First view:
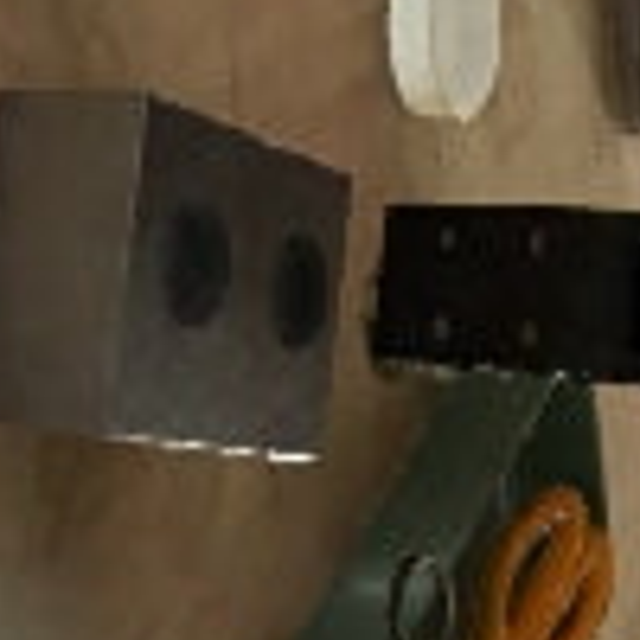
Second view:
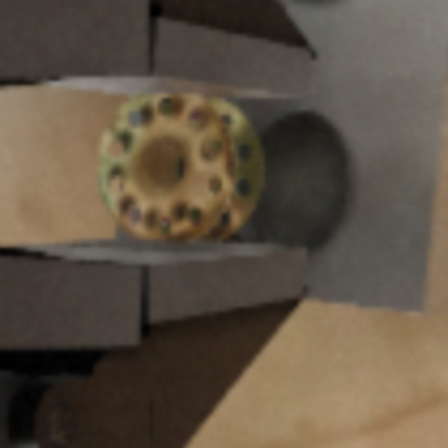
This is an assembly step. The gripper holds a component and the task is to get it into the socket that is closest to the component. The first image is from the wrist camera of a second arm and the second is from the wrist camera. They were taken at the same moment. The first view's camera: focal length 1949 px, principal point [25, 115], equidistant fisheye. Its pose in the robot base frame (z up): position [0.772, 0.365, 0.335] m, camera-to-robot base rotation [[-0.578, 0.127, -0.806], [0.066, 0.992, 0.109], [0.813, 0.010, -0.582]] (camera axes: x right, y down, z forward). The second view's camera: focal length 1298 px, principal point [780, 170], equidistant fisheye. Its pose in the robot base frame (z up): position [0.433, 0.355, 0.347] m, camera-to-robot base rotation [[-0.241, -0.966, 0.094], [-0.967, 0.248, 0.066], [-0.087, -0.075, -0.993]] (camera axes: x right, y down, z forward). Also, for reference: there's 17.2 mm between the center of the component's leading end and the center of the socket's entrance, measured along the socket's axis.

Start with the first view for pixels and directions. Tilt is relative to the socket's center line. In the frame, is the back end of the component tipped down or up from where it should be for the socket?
up
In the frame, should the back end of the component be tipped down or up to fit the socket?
down
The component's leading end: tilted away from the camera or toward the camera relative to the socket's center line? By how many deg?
Toward, 4°
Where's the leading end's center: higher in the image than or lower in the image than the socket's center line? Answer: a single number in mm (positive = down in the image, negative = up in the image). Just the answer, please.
5.3
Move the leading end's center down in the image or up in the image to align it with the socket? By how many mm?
Up, 5.3 mm
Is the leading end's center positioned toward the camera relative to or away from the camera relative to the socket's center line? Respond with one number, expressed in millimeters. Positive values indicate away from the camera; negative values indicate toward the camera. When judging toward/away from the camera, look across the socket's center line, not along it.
-0.5
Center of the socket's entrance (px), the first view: [300, 291]
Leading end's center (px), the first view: [382, 327]
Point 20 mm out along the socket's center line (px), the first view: [400, 297]
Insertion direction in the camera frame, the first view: [-0.81, -0.01, 0.58]
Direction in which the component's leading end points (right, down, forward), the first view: [-0.85, 0.13, 0.50]
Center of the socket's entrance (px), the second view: [285, 182]
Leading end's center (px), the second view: [197, 170]
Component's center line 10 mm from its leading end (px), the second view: [169, 169]
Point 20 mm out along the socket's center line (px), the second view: [220, 172]
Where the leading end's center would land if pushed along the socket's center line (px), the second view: [254, 178]
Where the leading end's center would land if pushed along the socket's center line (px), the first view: [296, 321]
